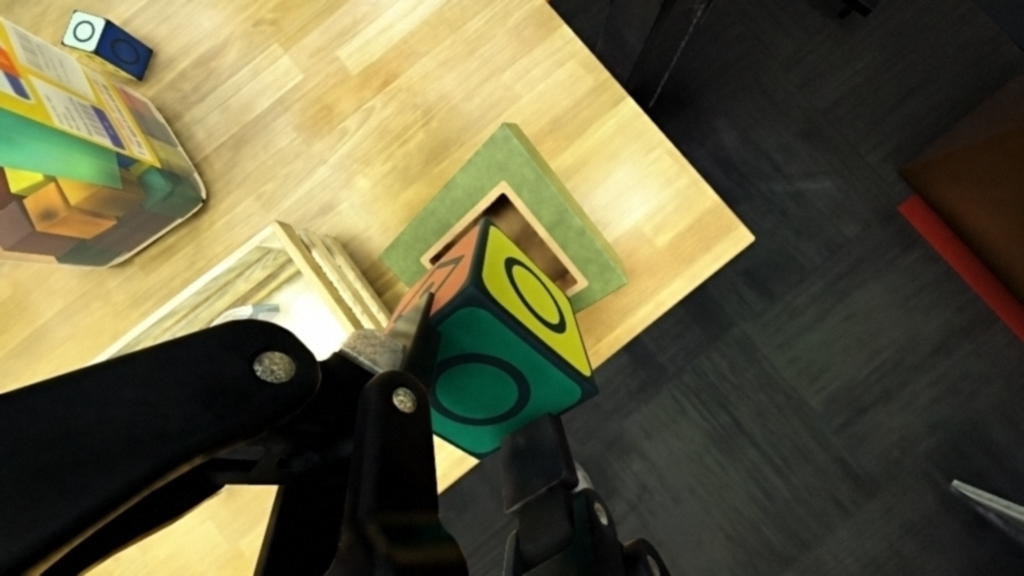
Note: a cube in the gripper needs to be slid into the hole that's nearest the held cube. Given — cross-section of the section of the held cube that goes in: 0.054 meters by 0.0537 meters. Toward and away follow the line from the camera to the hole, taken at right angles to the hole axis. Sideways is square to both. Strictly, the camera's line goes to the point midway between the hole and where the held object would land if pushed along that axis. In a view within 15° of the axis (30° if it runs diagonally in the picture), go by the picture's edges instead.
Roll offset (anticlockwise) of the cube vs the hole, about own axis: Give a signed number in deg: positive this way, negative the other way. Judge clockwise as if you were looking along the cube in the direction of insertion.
1
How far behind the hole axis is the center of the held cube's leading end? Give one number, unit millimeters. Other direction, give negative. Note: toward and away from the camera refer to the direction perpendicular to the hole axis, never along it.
2
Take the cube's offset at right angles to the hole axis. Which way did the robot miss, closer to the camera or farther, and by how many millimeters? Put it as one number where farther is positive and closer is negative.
+2 mm
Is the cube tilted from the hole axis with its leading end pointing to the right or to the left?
Left
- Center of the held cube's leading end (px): x=487, y=296
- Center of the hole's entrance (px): x=500, y=271
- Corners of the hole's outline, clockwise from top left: x=428, y=261, x=503, y=191, x=579, y=282, x=498, y=334
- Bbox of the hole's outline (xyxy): [428, 191, 579, 334]
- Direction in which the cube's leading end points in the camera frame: [-0.01, -0.51, 0.86]
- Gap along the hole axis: 23 mm
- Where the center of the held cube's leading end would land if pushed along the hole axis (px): x=500, y=275
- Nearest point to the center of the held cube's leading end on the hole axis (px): x=487, y=291
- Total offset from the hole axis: 2 mm
